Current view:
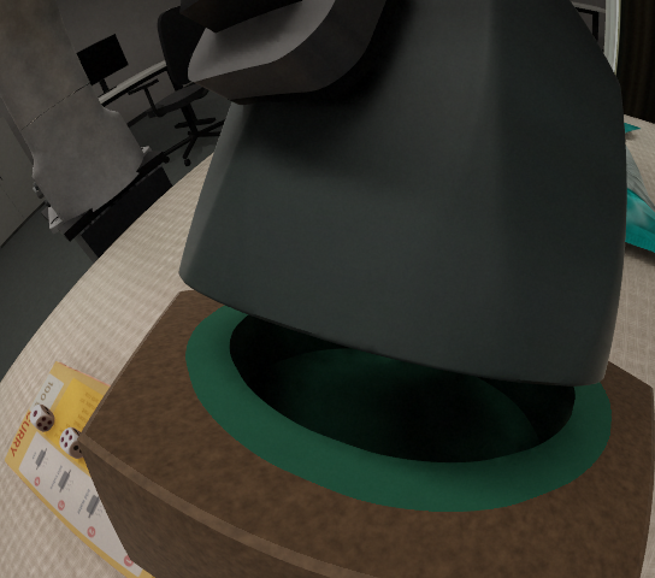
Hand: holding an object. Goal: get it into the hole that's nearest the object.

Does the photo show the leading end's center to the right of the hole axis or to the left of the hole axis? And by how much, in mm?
Left, 4.0 mm
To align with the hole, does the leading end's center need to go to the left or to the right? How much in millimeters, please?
Right, 4.0 mm
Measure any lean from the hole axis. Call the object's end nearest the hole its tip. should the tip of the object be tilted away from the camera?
yes
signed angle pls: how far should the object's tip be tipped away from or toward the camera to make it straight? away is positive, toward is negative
+13°
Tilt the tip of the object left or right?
Right
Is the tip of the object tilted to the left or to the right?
The tip is tilted to the left.
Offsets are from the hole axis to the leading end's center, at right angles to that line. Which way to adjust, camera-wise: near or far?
Far.
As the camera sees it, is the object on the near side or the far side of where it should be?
the near side
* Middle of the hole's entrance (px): (408, 343)
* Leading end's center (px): (393, 314)
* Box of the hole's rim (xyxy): [230, 293, 575, 462]
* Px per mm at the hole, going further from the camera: 1.6
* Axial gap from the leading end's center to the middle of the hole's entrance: 11.0 mm
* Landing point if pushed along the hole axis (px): (384, 368)
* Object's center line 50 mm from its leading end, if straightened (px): (424, 41)
